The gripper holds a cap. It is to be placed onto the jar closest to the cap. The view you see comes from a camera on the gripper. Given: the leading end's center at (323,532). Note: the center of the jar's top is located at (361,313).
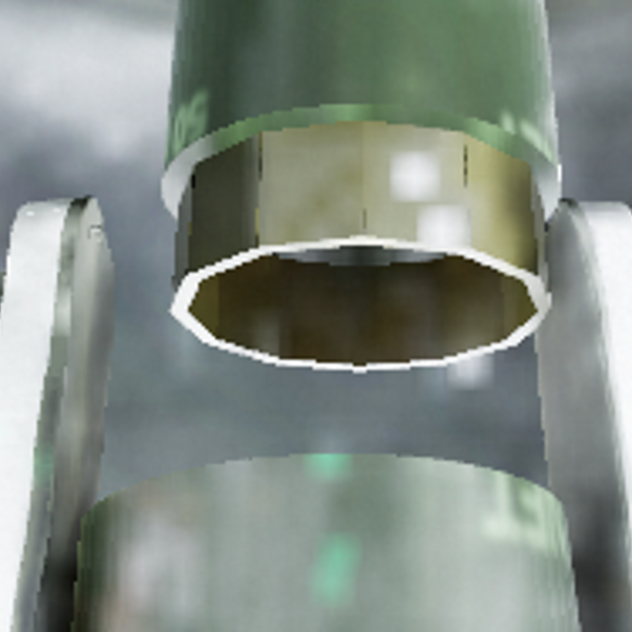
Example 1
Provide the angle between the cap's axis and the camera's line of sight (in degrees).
75°

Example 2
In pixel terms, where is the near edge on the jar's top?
(364,239)

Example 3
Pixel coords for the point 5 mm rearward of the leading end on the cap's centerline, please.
(325,598)

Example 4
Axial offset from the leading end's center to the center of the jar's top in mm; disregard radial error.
20.7 mm

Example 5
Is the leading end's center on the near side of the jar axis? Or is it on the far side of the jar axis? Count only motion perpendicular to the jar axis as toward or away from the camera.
near side

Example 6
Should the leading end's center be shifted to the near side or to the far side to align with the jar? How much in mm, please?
far side, 6.2 mm

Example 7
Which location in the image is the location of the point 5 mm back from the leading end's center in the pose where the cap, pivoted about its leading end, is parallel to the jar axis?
(322,599)

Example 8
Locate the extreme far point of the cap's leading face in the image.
(326,592)

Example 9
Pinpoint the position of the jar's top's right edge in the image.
(553,315)

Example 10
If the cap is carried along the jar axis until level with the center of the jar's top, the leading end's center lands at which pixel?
(328,289)

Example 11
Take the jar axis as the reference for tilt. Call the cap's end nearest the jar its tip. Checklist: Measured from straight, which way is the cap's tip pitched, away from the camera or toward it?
The tip is pitched 4° away from the camera.

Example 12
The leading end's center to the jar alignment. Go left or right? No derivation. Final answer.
right

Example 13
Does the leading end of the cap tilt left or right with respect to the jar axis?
left

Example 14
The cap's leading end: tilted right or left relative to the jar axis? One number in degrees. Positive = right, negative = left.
-2

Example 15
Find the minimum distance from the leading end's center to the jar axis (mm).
6.9 mm
